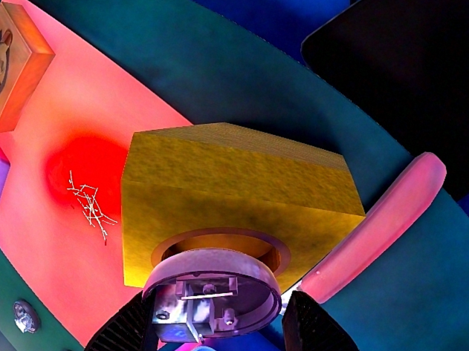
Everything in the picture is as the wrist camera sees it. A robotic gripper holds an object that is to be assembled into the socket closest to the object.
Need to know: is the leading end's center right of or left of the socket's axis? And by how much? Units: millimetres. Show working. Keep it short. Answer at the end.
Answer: Leading end at (212, 282), socket at (221, 265)
Gap along the axis ≈ 14.7 mm
Pushed straight in, it lands at (212, 256)
Its miss has a component of 8.7 px left
Scale that way ≈ 1.9 px/mm
Offset = 8.7 / 1.9 = 4.6 mm
So: Left, 4.6 mm

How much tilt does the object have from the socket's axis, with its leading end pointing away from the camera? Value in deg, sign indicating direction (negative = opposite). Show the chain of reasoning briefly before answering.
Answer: Leading end at (212, 282)
20 mm back along its center line: (211, 318)
If it were straight, that would be at (211, 321)
The difference has a component of 2.2 px towards the camera
At about 0.57 px/mm, that's 2.2 / 0.57 = 3.9 mm
Its tail end leans asin(3.9 / 20) = 11° that way, so its leading end points away from the camera
So: 11

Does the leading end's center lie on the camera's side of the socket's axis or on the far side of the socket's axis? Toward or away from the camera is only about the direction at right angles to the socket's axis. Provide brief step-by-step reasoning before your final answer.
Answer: Leading end at (212, 282), socket at (221, 265)
Gap along the axis ≈ 14.7 mm
Pushed straight in, it lands at (212, 256)
Its miss has a component of 9.1 px towards the camera
Scale that way ≈ 0.85 px/mm
Offset = 9.1 / 0.85 = 10.7 mm
So: Camera's side

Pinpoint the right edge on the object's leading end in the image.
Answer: (269, 281)

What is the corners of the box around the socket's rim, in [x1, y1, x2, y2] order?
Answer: [160, 234, 280, 287]

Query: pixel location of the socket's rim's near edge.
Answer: (221, 233)

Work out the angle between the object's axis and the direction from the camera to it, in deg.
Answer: 56°
